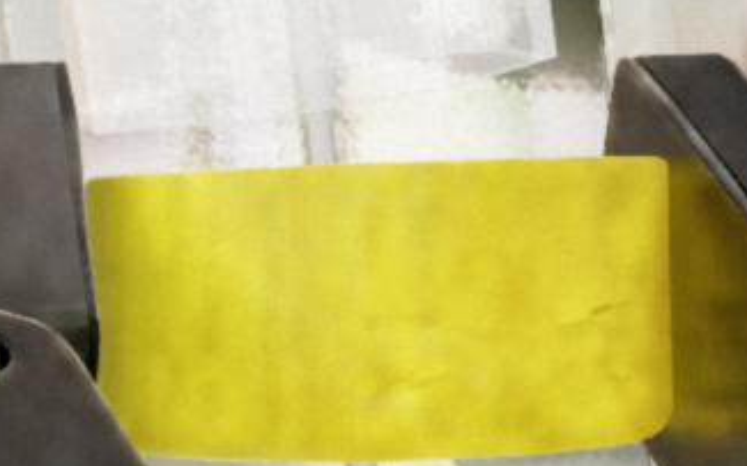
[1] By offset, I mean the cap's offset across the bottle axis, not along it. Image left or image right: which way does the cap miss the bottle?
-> Image right
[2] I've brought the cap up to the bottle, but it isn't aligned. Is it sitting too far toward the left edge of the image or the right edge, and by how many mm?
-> The right edge, 3.0 mm
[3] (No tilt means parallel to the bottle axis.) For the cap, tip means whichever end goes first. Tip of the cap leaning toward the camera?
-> No
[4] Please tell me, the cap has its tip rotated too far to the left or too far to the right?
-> Too far to the right.
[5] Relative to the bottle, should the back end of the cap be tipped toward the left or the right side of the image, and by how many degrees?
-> Toward the right side, 6 degrees
